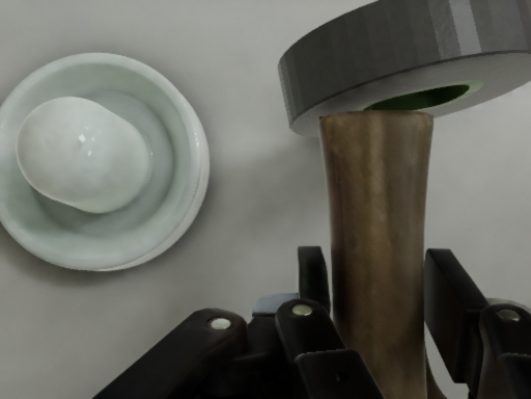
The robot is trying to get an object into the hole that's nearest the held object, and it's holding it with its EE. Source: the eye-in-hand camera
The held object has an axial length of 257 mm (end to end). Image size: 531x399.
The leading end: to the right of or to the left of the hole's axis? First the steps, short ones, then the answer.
Leading end at x=374, y=116, hole at x=412, y=102
Gap along the axis ≈ 5.7 mm
Pushed straight in, it lands at x=370, y=98
Its miss has a component of 40.2 px to the left
Scale that way ≈ 3.28 px/mm
Offset = 40.2 / 3.28 = 12.3 mm
Answer: Left
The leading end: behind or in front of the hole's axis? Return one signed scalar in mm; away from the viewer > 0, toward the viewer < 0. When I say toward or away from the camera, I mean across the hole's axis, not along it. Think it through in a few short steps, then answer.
Leading end at x=374, y=116, hole at x=412, y=102
Gap along the axis ≈ 5.7 mm
Pushed straight in, it lands at x=370, y=98
Its miss has a component of 14.8 px toward the viewer
Scale that way ≈ 0.68 px/mm
Offset = 14.8 / 0.68 = 21.8 mm
Answer: -21.8
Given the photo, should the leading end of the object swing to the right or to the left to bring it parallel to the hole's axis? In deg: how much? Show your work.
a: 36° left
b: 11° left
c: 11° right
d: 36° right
Leading end at x=374, y=116
50 mm back along its center line: x=378, y=285
If it were straight, that would be at x=410, y=282
The difference has a component of 32.3 px to the left
At about 3.48 px/mm, that's 32.3 / 3.48 = 9.3 mm
Its tail end leans asin(9.3 / 50) = 11° that way, so its leading end points to the right
Answer: b
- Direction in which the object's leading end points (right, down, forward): [-0.02, -1.00, 0.04]
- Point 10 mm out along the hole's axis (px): x=419, y=132
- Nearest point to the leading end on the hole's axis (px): x=416, y=119
